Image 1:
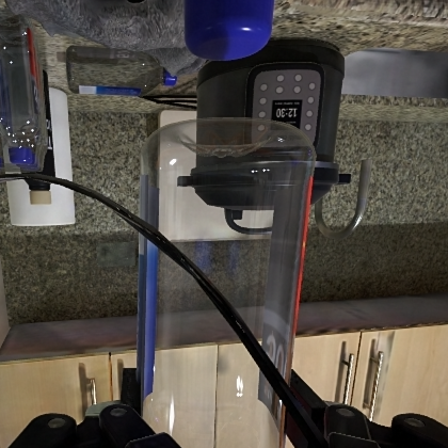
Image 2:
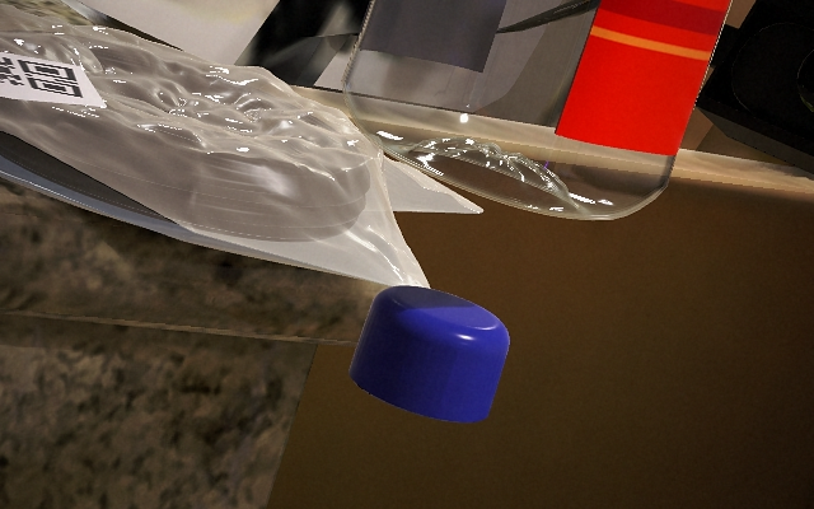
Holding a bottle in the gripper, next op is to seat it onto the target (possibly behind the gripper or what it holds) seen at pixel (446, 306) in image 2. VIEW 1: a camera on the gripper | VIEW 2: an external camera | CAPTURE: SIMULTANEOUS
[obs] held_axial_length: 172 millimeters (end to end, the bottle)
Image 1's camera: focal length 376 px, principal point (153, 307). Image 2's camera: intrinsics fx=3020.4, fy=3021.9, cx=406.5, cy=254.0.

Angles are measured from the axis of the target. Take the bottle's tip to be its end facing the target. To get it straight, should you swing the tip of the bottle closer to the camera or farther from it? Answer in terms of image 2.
farther
